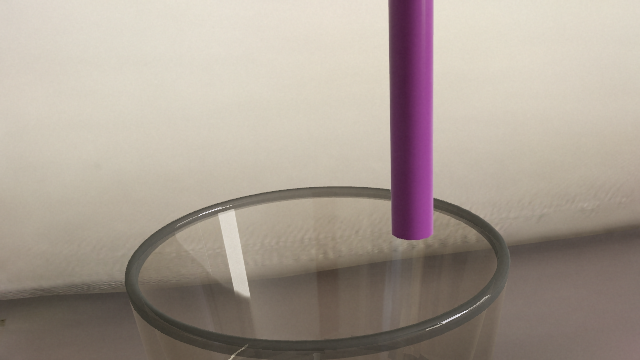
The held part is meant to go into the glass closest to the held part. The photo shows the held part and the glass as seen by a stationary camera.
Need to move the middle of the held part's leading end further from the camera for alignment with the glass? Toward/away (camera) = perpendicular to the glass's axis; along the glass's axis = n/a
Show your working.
Lower end at [412, 231], glass at [316, 248]
Gap along the axis ≈ 12.4 mm
Pushed straight in, it lands at [413, 287]
Its miss has a component of 41.3 px nearer to the camera
Scale that way ≈ 1.93 px/mm
Offset = 41.3 / 1.93 = 21.4 mm
So: yes
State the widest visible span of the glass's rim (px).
363
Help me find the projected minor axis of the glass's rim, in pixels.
149
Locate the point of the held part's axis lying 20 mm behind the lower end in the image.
[411, 137]
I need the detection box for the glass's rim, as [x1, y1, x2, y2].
[137, 188, 499, 338]
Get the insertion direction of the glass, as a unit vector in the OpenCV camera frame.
[0.05, 0.94, 0.33]
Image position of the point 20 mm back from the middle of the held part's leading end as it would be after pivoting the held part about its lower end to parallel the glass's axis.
[410, 137]
